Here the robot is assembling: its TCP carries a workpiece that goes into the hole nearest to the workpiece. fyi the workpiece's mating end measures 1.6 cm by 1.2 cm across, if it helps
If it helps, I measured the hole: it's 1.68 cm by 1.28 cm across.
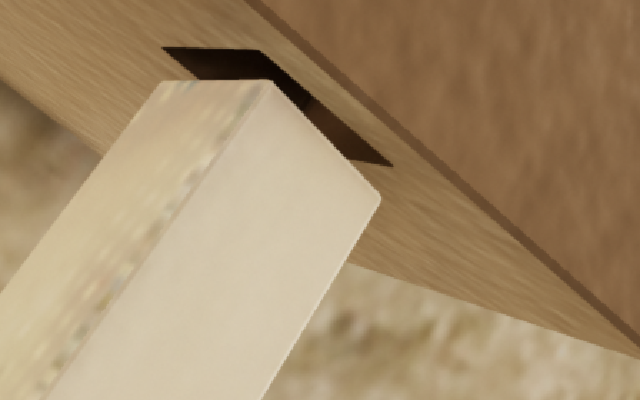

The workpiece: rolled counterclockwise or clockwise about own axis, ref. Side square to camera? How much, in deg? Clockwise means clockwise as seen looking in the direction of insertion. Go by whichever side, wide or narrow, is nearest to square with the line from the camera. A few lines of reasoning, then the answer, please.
Across its leading end, its midline runs from (210, 76) to (325, 180)
Square to the camera, that would run from (200, 81) to (338, 178)
So it's rolled about 24° clockwise
Final answer: Clockwise, 24 degrees
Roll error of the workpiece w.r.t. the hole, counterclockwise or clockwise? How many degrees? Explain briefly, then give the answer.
Across its leading end, its midline runs from (210, 76) to (325, 180)
Matched to the hole, that would run from (210, 76) to (325, 180)
So it's rolled about 0°
Final answer: 0 degrees
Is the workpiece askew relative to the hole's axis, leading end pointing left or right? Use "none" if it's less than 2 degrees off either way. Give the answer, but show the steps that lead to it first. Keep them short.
Leading end at (269, 130)
10 mm back along its center line: (183, 254)
If it were straight, that would be at (183, 256)
The difference has a component of 1.9 px left
At about 15.71 px/mm, that's 1.9 / 15.71 = 0.1 mm
Its back end leans asin(0.1 / 10) = 1° that way, so its leading end points right
Final answer: none
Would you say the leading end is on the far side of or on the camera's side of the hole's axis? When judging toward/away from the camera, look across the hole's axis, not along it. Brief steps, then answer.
Leading end at (269, 130), hole at (270, 103)
Gap along the axis ≈ 2.5 mm
Pushed straight in, it lands at (290, 99)
Its miss has a component of 14.6 px towards the camera
Scale that way ≈ 3.46 px/mm
Offset = 14.6 / 3.46 = 4.2 mm
Final answer: Camera's side
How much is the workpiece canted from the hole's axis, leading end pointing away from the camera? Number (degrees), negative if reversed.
4
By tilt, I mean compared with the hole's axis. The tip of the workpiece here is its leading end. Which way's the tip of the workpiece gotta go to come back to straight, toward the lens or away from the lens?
Toward
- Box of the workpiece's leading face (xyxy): [160, 74, 393, 188]
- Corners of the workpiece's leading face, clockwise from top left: (160, 78), (271, 74), (393, 188), (268, 174)
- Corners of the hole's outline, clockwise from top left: (159, 46), (259, 49), (397, 168), (280, 146)
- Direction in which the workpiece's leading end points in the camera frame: [0.55, -0.77, 0.32]
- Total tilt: 4 degrees
